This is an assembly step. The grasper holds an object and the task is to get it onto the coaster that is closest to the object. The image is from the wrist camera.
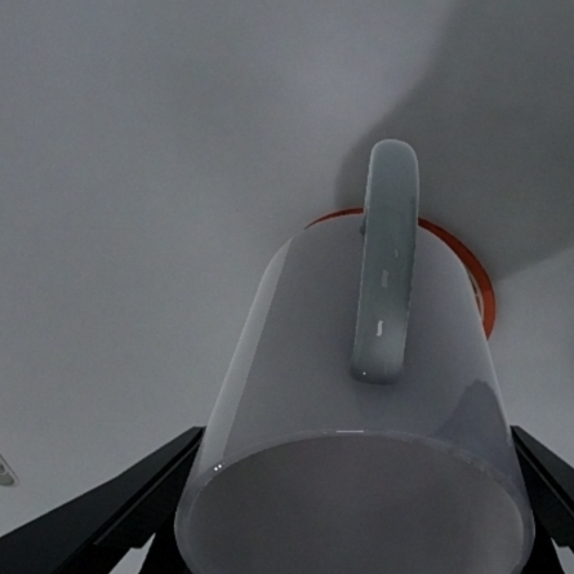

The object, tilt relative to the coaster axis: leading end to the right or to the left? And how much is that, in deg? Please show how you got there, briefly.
Leading end at [367, 308]
50 mm back along its center line: [362, 404]
If it were straight, that would be at [326, 416]
The difference has a component of 30.3 px to the right
At about 3.32 px/mm, that's 30.3 / 3.32 = 9.1 mm
Its back end leans asin(9.1 / 50) = 10° that way, so its leading end points to the left
Final answer: 10° left
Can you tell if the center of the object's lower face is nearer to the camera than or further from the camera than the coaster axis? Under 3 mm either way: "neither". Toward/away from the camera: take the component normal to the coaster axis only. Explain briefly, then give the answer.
Leading end at [367, 308], coaster at [384, 305]
Gap along the axis ≈ 34.8 mm
Pushed straight on, it lands at [388, 253]
Its miss has a component of 50.5 px nearer to the camera
Scale that way ≈ 1.72 px/mm
Offset = 50.5 / 1.72 = 29.4 mm
Final answer: Nearer
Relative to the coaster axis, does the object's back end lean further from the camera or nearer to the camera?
Nearer
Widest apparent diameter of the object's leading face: 211 px
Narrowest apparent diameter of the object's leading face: 173 px
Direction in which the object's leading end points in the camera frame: [-0.01, -0.58, 0.81]
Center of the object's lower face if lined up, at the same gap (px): [364, 361]
